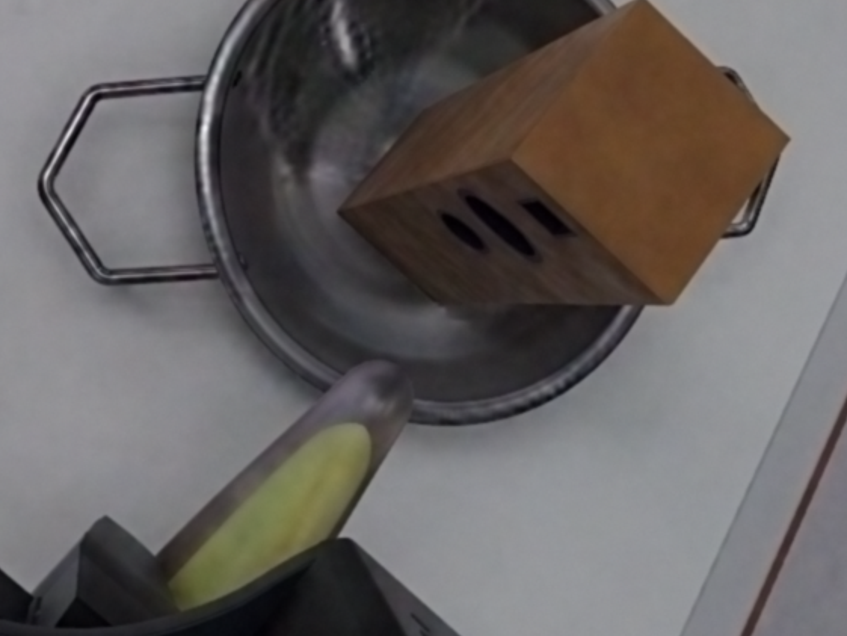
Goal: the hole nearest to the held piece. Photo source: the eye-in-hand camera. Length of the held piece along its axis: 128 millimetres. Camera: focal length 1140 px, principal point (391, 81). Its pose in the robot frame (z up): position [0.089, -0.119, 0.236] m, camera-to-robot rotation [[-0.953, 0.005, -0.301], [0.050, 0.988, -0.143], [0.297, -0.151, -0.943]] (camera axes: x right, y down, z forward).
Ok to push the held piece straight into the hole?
No. Swing the held piece's rear end 3 deg right and 4 deg to the near side, pivoting on its leading end. Shift the held piece 2 mm left and 3 mm to the far side. Then guide it straight in.
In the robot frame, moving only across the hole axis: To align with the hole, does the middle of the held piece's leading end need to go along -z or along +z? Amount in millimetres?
-z, 3 mm
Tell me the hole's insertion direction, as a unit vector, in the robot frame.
[-0.70, -0.72, 0.00]
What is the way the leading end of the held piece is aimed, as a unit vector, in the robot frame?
[-0.71, -0.70, 0.08]
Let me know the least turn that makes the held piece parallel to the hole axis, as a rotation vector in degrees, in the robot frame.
[3, -3, 1]
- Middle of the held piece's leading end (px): (402, 368)
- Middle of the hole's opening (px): (500, 225)
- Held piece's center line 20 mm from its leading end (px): (304, 481)
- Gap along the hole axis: 26 mm
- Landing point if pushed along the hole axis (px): (513, 228)
